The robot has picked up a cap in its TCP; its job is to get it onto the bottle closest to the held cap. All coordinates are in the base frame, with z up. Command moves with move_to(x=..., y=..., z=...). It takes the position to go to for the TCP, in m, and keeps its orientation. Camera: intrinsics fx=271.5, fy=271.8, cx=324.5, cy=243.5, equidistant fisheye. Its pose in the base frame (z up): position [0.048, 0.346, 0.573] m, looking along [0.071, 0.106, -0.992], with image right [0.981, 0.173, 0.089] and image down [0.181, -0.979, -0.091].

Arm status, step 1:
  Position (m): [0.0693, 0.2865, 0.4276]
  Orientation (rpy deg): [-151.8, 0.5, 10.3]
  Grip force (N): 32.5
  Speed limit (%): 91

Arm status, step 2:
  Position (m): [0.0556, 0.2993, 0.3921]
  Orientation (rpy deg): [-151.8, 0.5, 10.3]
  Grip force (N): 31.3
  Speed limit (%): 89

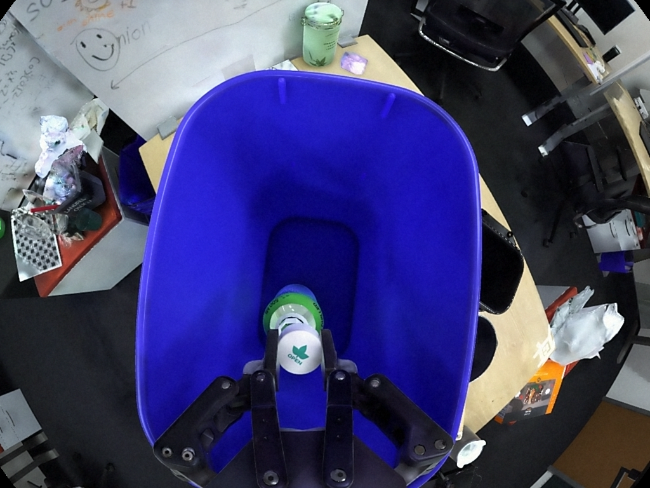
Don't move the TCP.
move_to(x=0.0556, y=0.2993, z=0.3921)

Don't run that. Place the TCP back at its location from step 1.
move_to(x=0.0693, y=0.2865, z=0.4276)

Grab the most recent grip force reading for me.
31.3 N
